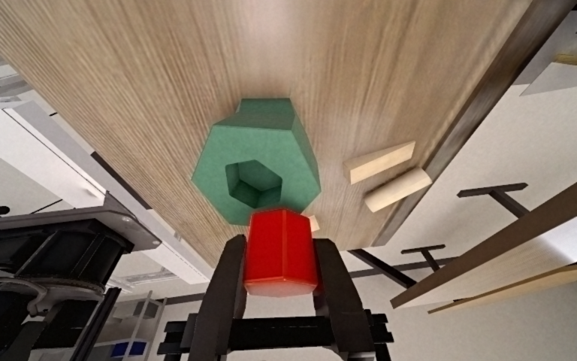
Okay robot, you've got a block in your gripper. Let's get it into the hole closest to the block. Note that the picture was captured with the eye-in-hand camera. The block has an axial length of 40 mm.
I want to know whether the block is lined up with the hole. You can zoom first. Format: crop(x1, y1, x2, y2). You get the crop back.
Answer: crop(150, 150, 360, 360)
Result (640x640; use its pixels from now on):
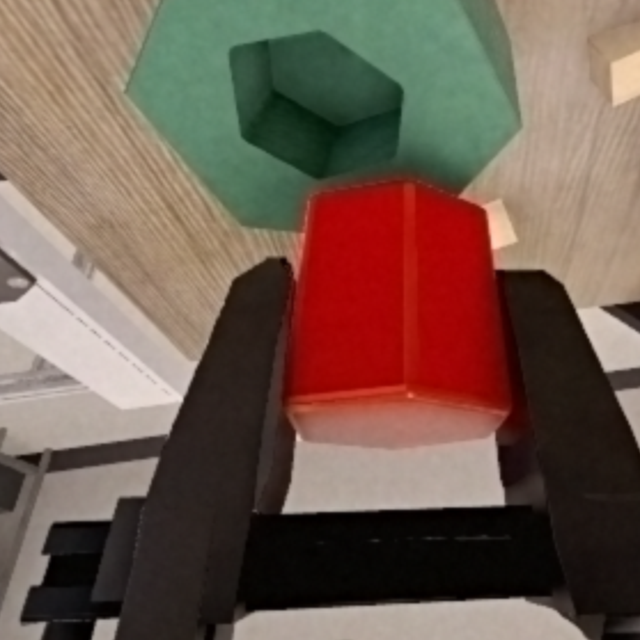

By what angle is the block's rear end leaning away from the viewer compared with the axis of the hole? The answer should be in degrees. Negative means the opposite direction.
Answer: 14

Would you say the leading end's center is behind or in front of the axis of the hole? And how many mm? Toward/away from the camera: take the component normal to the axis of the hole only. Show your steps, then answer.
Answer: Leading end at (399, 224), hole at (318, 111)
Gap along the axis ≈ 12.8 mm
Pushed straight in, it lands at (406, 188)
Its miss has a component of 49.4 px away from the viewer
Scale that way ≈ 3.28 px/mm
Offset = 49.4 / 3.28 = 15.1 mm
Final answer: behind, 15.1 mm
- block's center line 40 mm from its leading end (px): (400, 427)
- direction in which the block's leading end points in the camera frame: [-0.03, -0.73, 0.69]
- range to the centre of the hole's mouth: 12.5 cm
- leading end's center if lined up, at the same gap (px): (303, 143)
